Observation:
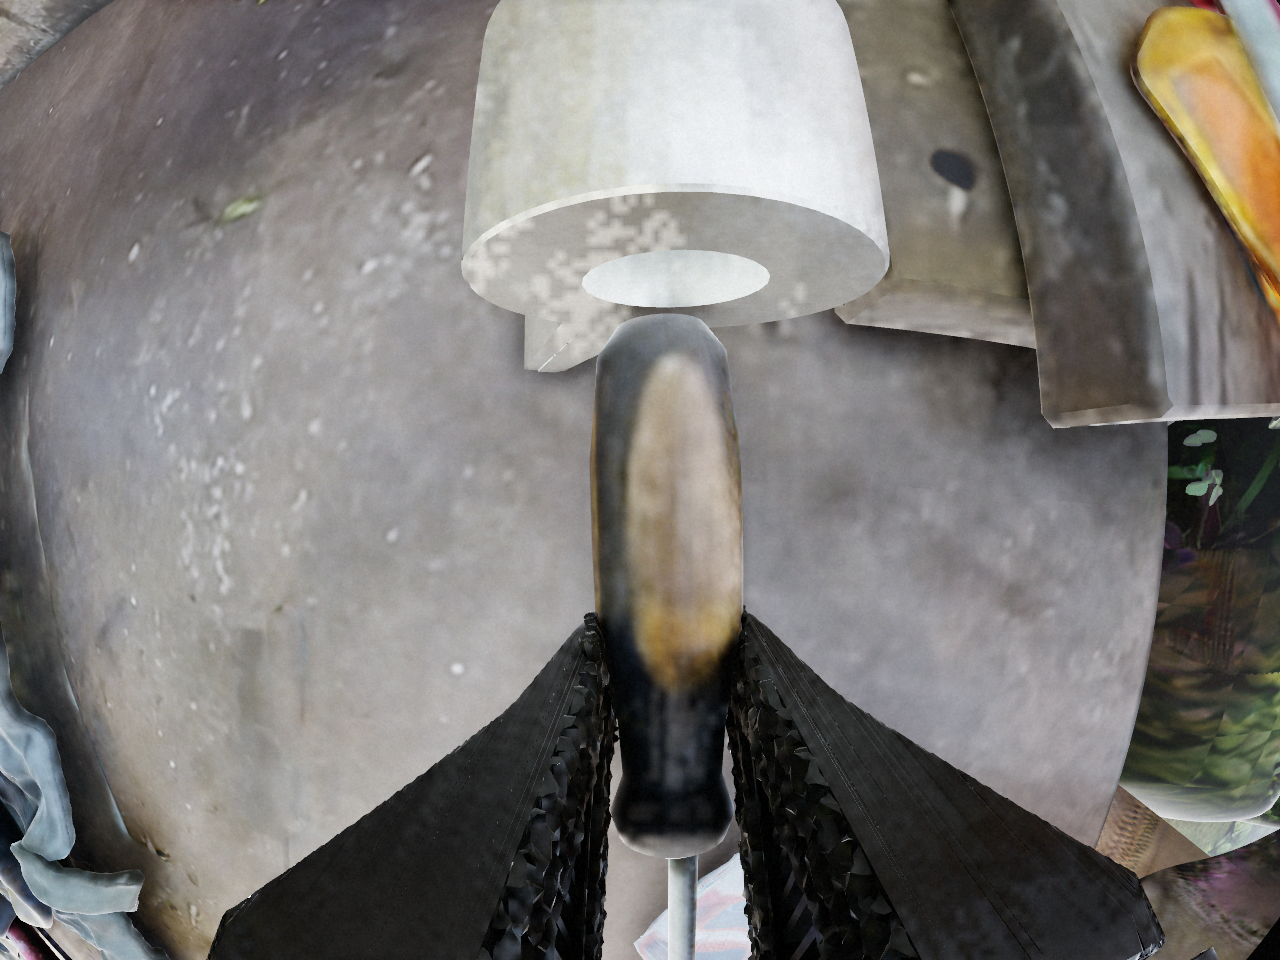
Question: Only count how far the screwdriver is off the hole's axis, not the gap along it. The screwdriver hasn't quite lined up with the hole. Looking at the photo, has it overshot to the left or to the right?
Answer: It has overshot to the left.

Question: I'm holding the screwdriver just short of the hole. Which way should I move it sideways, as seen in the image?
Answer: Right.

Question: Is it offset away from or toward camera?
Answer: Away

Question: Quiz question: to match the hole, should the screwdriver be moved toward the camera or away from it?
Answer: Toward it

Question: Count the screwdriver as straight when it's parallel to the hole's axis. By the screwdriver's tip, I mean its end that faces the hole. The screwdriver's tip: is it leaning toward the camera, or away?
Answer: away

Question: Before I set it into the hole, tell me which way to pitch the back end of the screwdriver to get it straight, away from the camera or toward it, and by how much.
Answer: Away from the camera by 6°
